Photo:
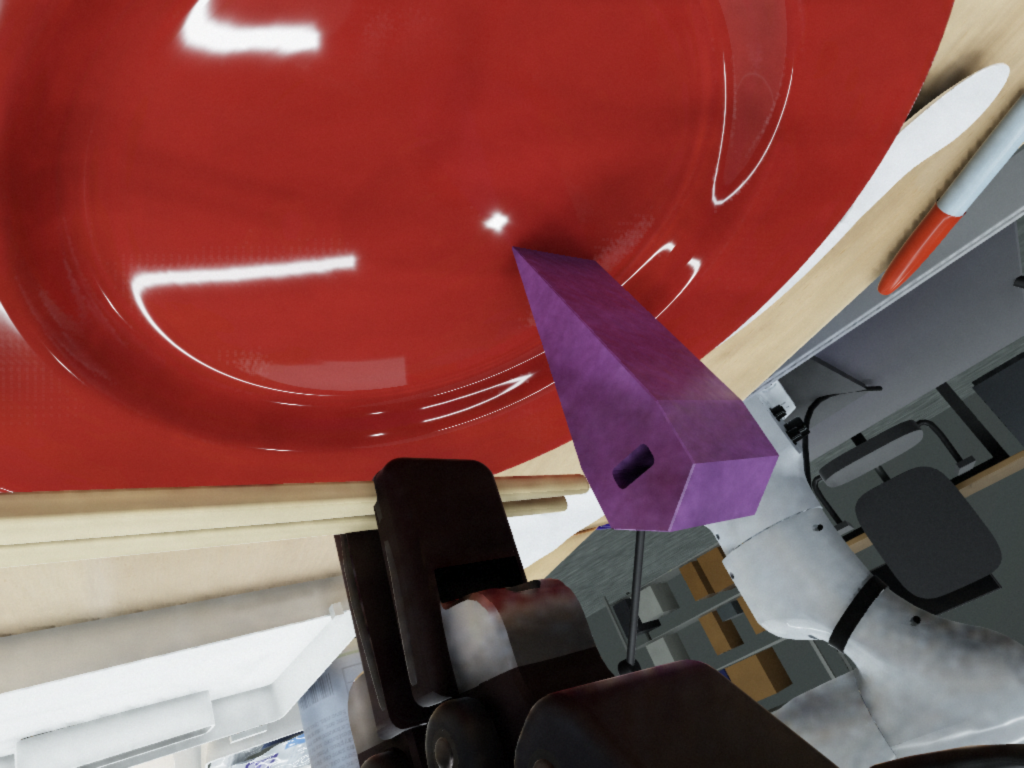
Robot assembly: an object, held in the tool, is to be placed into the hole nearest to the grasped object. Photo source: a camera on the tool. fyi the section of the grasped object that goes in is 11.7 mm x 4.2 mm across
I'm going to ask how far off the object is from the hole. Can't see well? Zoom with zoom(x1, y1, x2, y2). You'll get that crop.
zoom(490, 400, 700, 610)
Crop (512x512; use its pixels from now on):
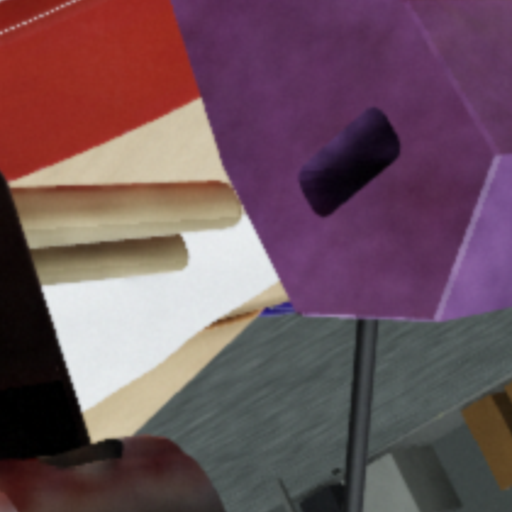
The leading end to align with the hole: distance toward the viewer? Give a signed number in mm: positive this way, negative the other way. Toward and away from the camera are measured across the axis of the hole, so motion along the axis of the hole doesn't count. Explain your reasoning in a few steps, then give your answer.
Leading end at [200, 227], hole at [347, 162]
Gap along the axis ≈ 18.7 mm
Pushed straight in, it lands at [336, 210]
Its miss has a component of 17.8 px away from the viewer
Scale that way ≈ 7.88 px/mm
Offset = 17.8 / 7.88 = 2.3 mm
Final answer: +2.3
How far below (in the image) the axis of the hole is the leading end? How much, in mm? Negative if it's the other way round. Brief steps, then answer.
Leading end at [200, 227], hole at [347, 162]
Gap along the axis ≈ 18.7 mm
Pushed straight in, it lands at [336, 210]
Its miss has a component of 46.1 px toward the bottom of the picture
Scale that way ≈ 10.37 px/mm
Offset = 46.1 / 10.37 = 4.4 mm
Final answer: +4.4
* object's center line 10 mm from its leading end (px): [120, 232]
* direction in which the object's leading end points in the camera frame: [0.75, 0.06, 0.65]
